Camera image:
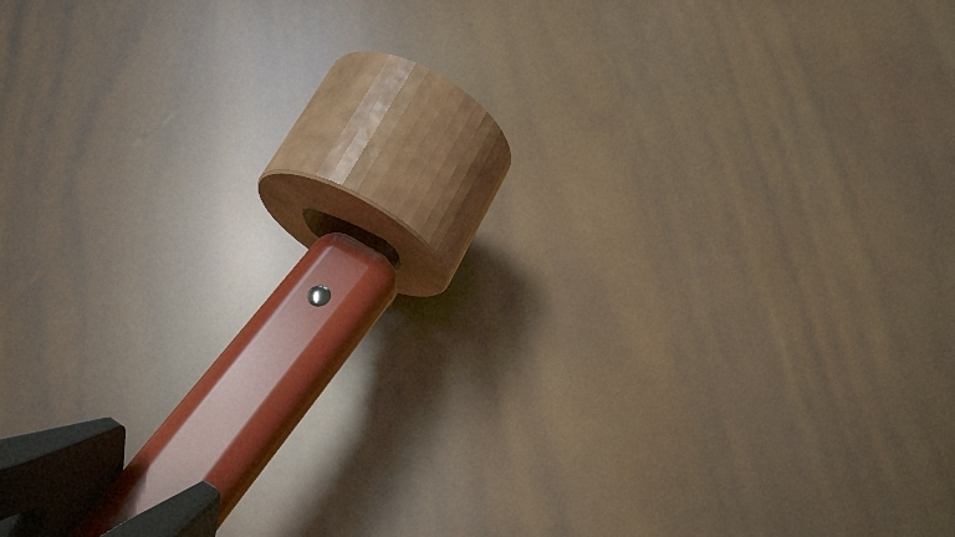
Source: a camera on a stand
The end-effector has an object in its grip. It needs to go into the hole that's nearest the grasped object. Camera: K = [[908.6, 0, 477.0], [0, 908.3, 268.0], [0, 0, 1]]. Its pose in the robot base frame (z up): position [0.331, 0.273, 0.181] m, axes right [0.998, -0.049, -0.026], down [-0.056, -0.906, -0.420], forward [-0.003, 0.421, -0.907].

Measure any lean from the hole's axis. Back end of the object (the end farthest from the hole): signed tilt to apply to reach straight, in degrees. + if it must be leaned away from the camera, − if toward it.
2°
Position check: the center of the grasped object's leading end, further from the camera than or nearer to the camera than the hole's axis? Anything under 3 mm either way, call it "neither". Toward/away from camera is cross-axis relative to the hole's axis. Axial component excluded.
neither
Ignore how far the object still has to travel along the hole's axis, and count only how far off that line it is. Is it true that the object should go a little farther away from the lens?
Yes
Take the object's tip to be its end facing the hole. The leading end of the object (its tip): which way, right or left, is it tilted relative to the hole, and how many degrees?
Right, 8°
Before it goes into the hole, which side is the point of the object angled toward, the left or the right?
It's angled toward the right.
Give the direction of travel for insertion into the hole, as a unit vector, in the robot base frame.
[0.47, 0.88, 0.00]
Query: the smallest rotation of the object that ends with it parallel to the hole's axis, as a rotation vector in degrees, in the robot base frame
[4, -2, 7]
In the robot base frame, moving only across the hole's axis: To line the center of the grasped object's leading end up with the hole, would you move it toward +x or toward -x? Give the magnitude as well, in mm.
-x, 3.9 mm
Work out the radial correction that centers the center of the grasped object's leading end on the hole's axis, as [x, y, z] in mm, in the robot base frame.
[-3.9, 2.1, -0.3]
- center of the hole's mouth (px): (351, 239)
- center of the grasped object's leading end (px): (368, 252)
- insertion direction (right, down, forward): [0.43, -0.83, 0.37]
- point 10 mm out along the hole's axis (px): (325, 283)
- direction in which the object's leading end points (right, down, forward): [0.53, -0.74, 0.42]
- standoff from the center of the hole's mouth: 1.3 mm
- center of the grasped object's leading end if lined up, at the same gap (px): (348, 244)
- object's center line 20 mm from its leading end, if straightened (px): (315, 346)
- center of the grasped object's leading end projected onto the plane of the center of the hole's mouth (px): (372, 247)
